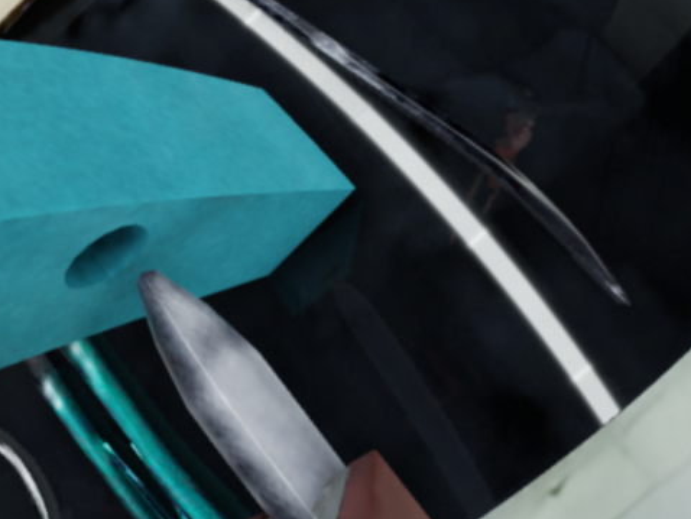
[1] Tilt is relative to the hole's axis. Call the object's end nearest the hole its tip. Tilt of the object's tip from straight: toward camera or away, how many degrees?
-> Toward, 7°

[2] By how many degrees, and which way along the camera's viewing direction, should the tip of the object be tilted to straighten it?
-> 7° away from the camera

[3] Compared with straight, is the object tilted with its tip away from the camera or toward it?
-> It's tilted with its tip toward the camera.

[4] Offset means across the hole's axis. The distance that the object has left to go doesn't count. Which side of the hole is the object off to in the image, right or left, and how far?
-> Right, 2.2 mm

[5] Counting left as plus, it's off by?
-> -2.2 mm

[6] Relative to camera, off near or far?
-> Far
